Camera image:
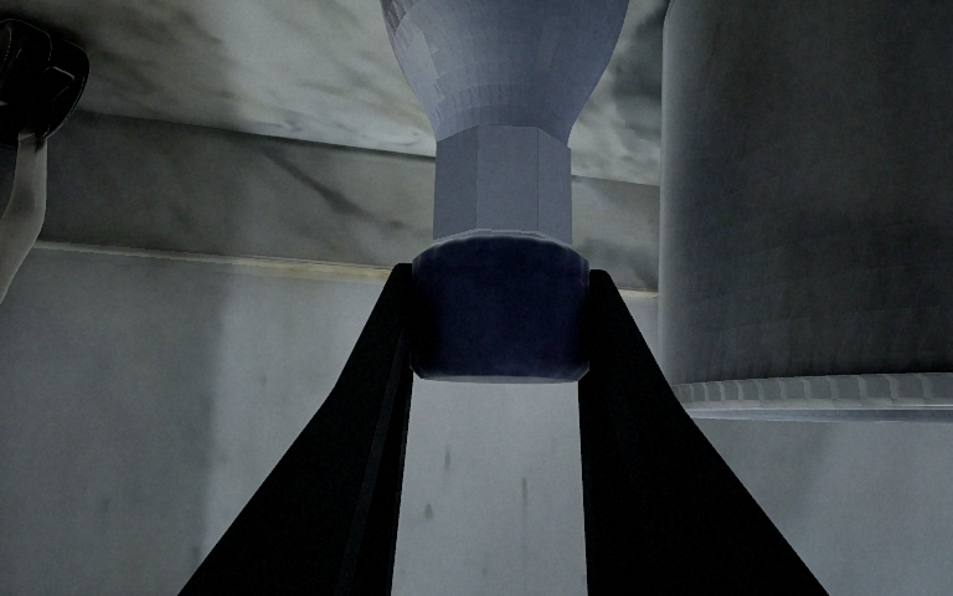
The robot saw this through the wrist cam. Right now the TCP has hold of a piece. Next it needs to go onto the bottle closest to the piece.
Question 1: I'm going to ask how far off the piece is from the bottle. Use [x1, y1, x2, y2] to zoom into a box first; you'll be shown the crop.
[370, 150, 630, 410]
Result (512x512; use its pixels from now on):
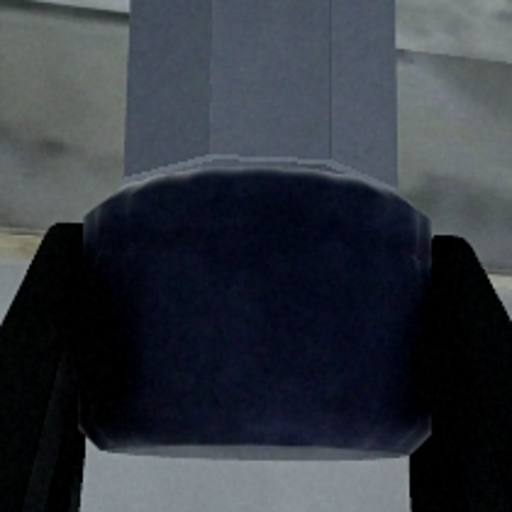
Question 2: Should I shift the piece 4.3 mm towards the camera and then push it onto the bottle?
No. That move goes the wrong way. Shift the piece 4.3 mm away from the camera. Then guide it straight on.
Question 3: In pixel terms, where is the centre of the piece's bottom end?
(256, 211)
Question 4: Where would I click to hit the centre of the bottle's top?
(255, 199)
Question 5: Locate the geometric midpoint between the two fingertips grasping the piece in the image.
(255, 257)
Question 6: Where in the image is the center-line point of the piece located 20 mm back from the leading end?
(253, 412)
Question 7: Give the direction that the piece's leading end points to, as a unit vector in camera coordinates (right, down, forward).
[0.02, -0.98, 0.19]
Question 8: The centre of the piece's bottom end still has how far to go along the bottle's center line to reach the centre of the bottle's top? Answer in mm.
2.5 mm
